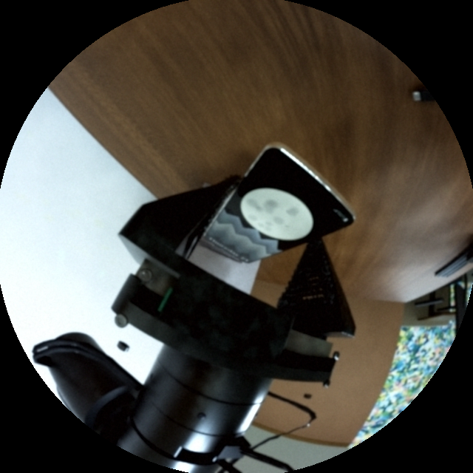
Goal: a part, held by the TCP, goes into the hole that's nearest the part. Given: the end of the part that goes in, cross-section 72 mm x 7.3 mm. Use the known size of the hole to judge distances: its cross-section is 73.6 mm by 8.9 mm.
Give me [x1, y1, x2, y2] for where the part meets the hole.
[170, 150, 360, 340]
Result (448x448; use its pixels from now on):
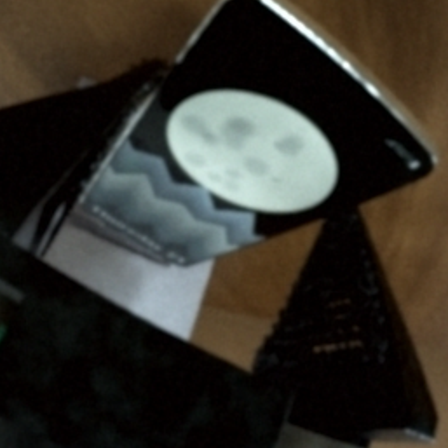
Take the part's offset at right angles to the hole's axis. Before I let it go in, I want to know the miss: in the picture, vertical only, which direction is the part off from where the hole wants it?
Down
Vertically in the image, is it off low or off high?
Low
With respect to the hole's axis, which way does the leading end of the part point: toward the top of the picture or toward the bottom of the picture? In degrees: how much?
2° down
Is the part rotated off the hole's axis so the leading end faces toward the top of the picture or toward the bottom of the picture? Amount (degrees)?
2° down
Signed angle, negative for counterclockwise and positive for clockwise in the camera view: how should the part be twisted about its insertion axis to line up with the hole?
-6°
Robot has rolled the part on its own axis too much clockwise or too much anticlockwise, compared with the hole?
clockwise
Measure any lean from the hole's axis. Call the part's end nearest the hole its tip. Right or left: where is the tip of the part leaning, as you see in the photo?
left
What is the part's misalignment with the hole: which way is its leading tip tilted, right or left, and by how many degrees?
Left, 2 degrees
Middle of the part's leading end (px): [133, 234]
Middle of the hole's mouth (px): [122, 240]
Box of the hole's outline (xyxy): [67, 210, 173, 268]
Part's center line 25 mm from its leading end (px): [148, 223]
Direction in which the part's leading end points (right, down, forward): [-0.37, 0.29, 0.88]
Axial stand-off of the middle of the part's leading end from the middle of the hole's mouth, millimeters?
Can't tell exactly from this far: about 24 to 50 mm. A closer look would help.
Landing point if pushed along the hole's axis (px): [119, 243]
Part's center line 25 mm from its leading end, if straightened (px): [147, 225]
